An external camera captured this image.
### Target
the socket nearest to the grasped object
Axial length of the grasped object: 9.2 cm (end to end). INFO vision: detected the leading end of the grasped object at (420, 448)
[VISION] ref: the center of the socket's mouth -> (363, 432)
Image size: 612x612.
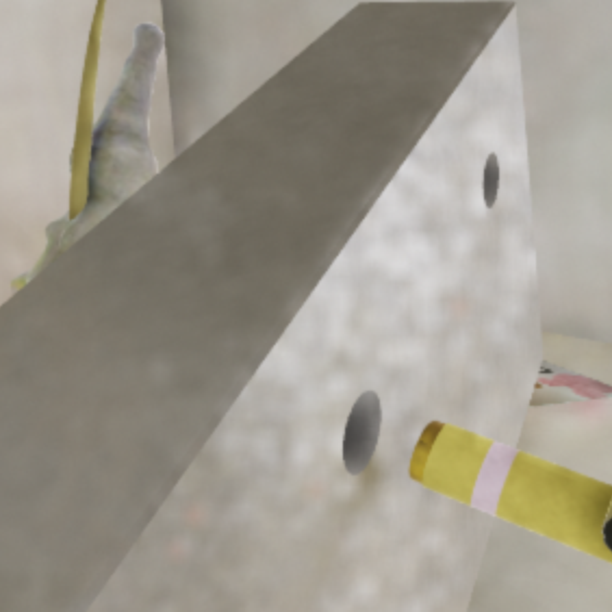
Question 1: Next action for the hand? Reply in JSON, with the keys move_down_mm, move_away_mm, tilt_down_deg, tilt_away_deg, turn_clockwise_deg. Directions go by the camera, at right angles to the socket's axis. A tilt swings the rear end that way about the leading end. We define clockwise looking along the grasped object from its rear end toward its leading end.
{"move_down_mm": -0.7, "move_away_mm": -7.6, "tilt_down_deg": -11, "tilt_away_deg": -6, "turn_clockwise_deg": 0}
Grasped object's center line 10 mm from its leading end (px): (498, 479)
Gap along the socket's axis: 4.4 mm
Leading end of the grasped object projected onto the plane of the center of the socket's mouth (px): (387, 442)
